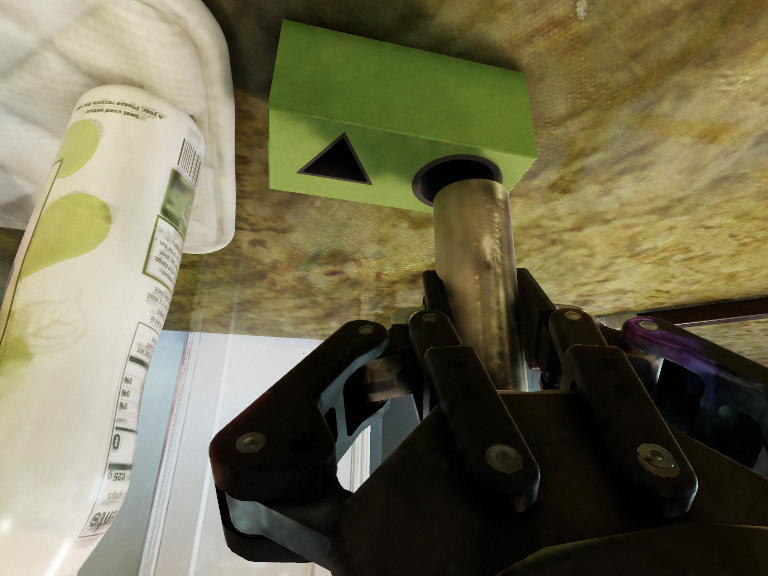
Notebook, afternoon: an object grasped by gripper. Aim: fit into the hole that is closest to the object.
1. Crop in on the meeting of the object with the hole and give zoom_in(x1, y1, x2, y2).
zoom_in(300, 50, 640, 390)
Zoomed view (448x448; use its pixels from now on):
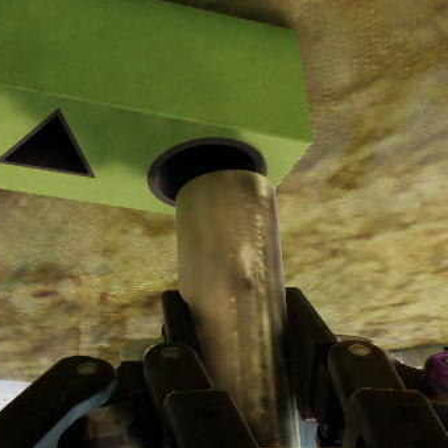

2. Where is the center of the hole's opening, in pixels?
[206, 177]

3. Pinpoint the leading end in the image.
[224, 196]

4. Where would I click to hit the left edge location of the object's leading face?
[175, 201]

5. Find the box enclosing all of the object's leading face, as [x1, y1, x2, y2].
[175, 168, 275, 220]

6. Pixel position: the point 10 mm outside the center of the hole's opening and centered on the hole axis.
[207, 204]

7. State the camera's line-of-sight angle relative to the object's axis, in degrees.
59°

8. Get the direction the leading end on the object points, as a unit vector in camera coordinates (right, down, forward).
[0.01, -0.94, 0.35]

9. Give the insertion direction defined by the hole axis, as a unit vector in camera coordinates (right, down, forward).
[0.02, -0.91, 0.41]

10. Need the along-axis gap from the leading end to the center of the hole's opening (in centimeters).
0.78 cm

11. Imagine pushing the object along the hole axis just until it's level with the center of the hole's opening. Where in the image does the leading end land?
[223, 175]

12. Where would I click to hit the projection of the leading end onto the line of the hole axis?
[207, 198]

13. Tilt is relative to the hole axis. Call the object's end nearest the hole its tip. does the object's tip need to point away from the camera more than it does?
yes

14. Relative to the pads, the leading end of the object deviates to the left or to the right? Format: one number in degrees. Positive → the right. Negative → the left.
1

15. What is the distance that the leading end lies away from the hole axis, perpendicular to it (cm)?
0.52 cm
